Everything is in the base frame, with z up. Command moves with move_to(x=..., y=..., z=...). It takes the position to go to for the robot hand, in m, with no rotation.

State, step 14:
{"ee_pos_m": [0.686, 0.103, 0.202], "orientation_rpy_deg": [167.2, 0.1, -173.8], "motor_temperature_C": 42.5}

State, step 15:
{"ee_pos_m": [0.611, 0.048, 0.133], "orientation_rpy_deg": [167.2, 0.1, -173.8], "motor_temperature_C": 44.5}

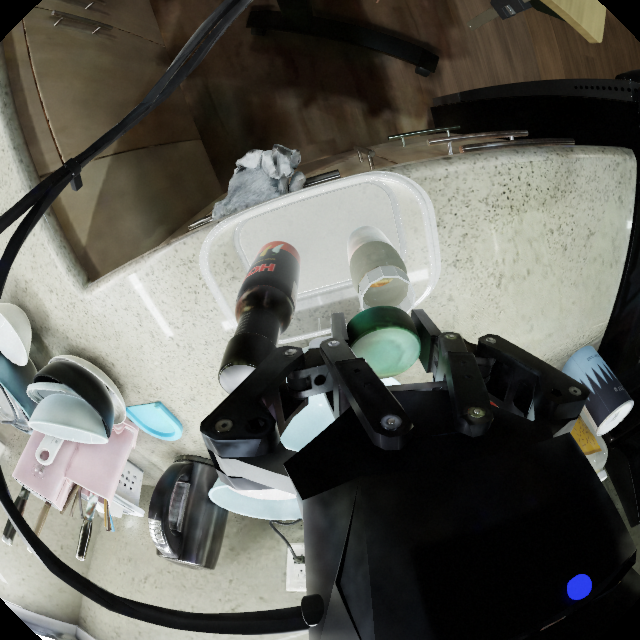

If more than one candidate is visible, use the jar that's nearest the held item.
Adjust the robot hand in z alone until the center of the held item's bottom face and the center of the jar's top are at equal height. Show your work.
Now at [0.611, 0.048, 0.133]
Move by [0.000, 0.000, -0.027]
x: 0.611 + 0.000 = 0.611
y: 0.048 + 0.000 = 0.048
z: 0.133 - 0.027 = 0.106
Answer: move_to(x=0.611, y=0.048, z=0.106)

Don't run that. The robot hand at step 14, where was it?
[0.686, 0.103, 0.202]

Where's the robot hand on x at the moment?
0.611 m
